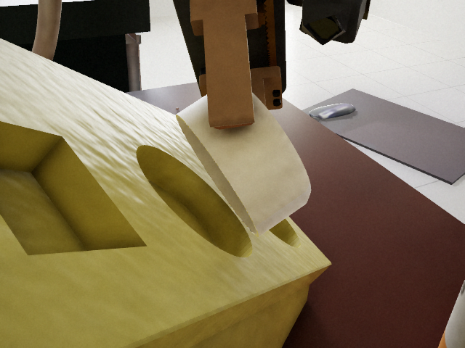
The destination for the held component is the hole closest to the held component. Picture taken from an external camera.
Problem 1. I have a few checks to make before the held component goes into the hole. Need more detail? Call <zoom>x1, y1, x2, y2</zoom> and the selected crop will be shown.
<zoom>90, 68, 370, 348</zoom>
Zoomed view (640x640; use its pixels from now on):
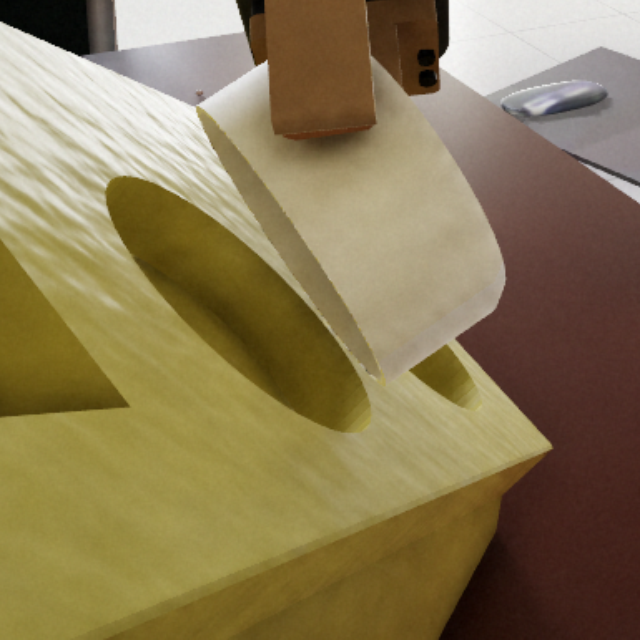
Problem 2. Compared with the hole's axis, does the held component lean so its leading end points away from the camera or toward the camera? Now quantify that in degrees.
Toward, 17°
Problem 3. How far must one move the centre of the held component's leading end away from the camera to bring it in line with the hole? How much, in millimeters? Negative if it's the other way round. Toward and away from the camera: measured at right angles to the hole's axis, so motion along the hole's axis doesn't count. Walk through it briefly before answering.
Leading end at (288,247), hole at (244,299)
Gap along the axis ≈ 12.3 mm
Pushed straight in, it lands at (234,303)
Its miss has a component of 9.1 px toward the camera
Scale that way ≈ 1.78 px/mm
Offset = 9.1 / 1.78 = 5.1 mm
Final answer: 5.1
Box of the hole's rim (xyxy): [105, 176, 370, 432]
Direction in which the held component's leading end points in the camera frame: [-0.82, 0.56, -0.11]
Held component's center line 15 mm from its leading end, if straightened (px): (356,178)
